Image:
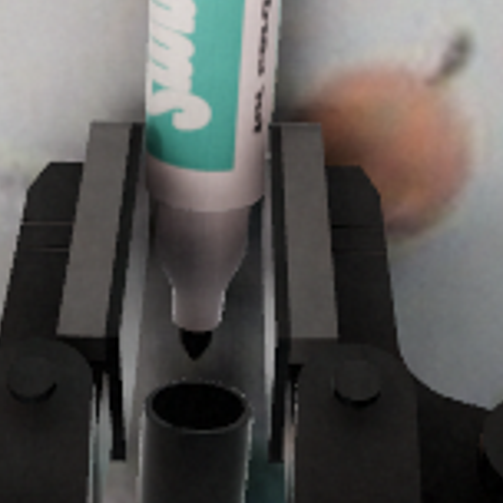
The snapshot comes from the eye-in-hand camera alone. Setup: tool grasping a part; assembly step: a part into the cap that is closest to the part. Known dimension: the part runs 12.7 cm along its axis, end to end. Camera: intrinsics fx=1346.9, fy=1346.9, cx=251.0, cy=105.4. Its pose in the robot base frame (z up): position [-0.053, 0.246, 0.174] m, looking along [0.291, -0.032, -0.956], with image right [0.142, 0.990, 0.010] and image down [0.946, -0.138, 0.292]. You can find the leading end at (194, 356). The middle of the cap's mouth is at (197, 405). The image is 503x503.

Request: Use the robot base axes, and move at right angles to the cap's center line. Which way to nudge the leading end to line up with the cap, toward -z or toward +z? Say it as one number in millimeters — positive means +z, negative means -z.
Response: +2.2

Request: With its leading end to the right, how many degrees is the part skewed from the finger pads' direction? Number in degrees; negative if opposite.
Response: -2

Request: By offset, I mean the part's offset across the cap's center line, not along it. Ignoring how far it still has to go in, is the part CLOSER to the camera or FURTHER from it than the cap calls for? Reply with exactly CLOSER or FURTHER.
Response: FURTHER

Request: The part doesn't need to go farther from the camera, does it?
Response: No, it doesn't.

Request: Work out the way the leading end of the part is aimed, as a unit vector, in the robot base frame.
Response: [0.97, -0.21, -0.09]

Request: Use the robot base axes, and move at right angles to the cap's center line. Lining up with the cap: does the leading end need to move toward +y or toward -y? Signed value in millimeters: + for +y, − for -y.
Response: +0.9

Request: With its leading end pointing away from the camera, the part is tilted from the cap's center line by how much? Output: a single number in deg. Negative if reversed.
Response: +5

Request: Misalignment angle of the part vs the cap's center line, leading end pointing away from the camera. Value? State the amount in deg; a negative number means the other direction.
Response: +5

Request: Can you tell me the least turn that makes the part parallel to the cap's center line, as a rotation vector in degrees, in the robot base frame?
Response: [-1, -5, -1]
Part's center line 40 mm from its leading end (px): (210, 87)
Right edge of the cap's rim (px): (244, 408)
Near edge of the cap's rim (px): (196, 430)
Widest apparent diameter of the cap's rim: 93 px
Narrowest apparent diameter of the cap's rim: 47 px
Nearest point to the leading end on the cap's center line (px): (201, 364)
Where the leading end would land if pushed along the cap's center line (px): (191, 397)
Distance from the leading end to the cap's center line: 2.4 mm
